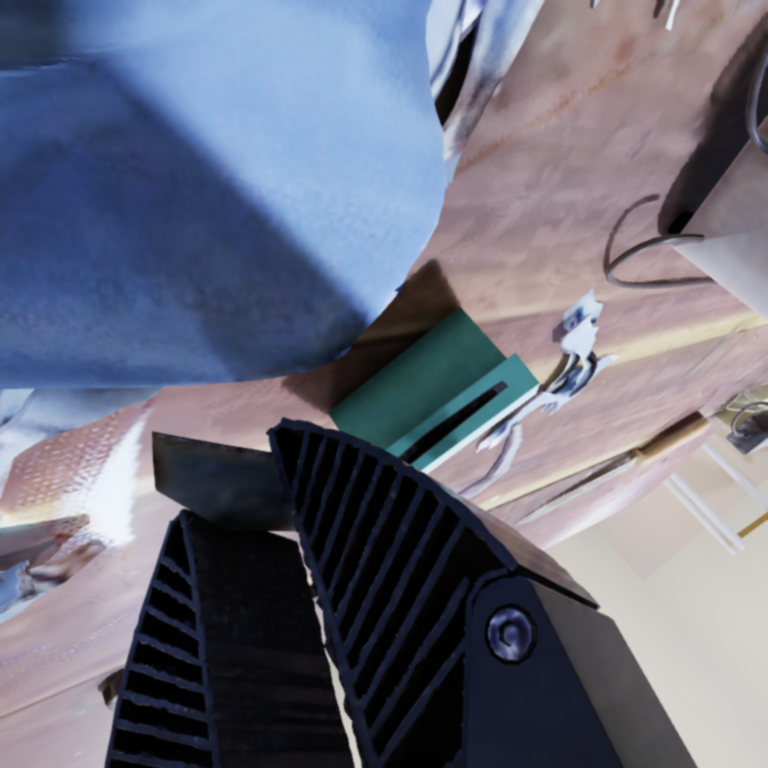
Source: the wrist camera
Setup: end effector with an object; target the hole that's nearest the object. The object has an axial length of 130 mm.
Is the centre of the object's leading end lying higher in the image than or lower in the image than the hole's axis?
lower
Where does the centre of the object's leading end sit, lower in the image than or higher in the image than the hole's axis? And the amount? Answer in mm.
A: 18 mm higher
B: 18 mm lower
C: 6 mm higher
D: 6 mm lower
B
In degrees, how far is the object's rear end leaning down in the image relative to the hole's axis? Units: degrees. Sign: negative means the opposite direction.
-4
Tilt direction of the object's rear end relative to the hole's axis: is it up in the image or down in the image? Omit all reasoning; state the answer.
up
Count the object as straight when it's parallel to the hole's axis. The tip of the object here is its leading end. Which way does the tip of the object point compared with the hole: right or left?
Right
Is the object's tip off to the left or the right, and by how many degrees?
The right, 17°
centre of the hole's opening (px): [442, 429]
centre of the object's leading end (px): [485, 485]
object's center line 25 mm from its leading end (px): [454, 483]
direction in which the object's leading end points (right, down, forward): [0.49, 0.17, 0.86]
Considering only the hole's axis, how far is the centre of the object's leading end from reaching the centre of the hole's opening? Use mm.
Can't tell exactly when looking along the axis: roughly 0 to 16 mm. A look from the side would settle it.
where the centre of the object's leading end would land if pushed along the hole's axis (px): [485, 485]
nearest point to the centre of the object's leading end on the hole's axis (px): [441, 429]
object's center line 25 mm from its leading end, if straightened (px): [481, 489]
